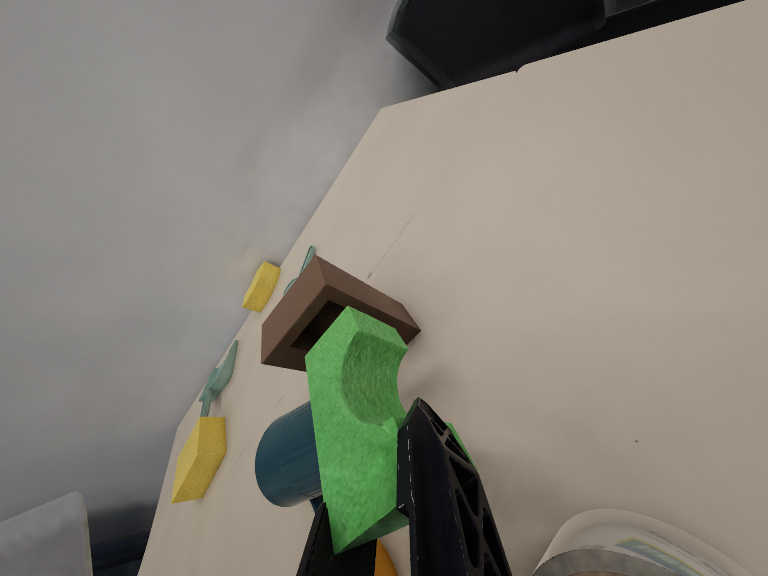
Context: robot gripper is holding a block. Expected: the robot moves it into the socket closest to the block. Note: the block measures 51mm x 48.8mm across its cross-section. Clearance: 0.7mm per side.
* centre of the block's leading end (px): [352, 340]
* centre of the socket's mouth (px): [334, 332]
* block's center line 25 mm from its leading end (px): [362, 367]
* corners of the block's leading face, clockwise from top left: [347, 304], [395, 327], [356, 369], [304, 356]
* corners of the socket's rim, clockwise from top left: [328, 299], [374, 320], [338, 358], [289, 346]
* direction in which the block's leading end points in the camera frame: [-0.36, -0.54, 0.76]
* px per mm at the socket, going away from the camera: 0.8
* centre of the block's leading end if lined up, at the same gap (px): [341, 355]
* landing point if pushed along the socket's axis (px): [344, 318]
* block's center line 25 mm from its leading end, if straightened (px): [363, 368]

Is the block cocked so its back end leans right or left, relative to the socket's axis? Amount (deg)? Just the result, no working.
left, 1°

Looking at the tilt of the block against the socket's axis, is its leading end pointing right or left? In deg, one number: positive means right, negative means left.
1

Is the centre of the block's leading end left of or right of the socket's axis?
right

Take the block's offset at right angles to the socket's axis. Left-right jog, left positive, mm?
11.4 mm

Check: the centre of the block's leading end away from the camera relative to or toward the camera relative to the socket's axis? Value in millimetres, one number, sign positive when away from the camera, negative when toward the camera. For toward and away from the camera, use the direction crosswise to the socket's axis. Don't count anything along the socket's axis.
-11.9

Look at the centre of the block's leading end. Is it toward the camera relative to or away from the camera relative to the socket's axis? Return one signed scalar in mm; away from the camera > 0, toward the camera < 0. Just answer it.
-11.9

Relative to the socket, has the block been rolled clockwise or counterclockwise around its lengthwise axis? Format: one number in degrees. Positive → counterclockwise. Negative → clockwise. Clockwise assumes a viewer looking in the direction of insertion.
0

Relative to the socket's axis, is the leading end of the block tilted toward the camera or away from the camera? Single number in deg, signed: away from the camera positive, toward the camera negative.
2

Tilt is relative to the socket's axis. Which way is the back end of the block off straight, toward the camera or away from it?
Toward the camera, by 2°.
